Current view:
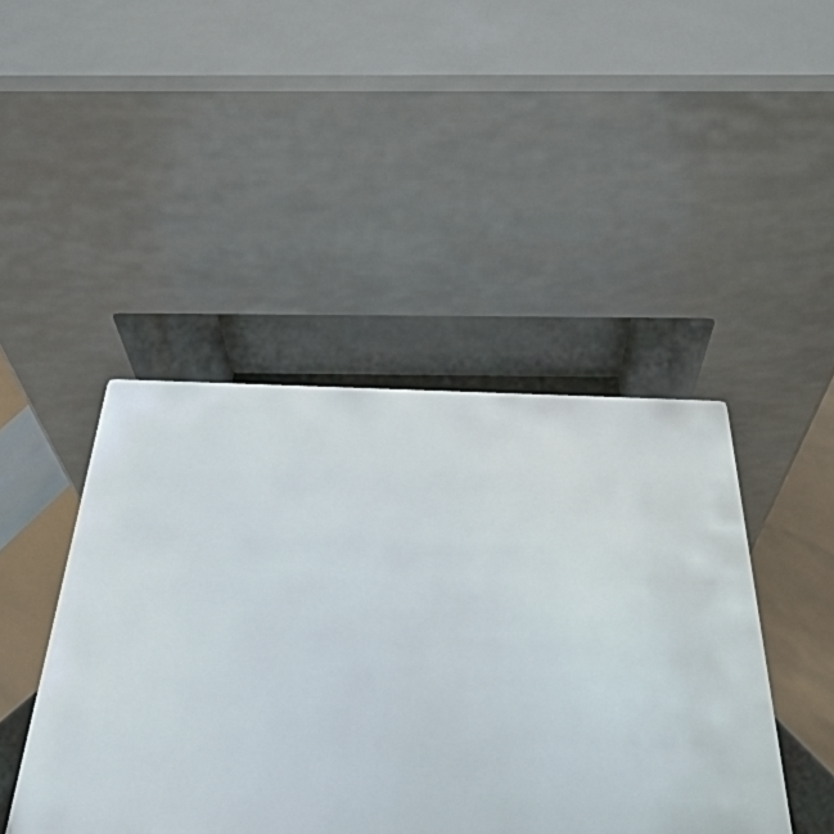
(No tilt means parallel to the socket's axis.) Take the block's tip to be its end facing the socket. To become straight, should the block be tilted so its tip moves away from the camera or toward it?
It should be tilted so its tip moves away from the camera.
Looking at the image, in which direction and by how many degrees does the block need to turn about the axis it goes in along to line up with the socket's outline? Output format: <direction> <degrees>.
counterclockwise 1.7
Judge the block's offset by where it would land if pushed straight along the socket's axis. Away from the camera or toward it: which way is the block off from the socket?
toward
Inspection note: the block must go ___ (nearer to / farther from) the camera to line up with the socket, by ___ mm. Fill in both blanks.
Farther from, 5 mm
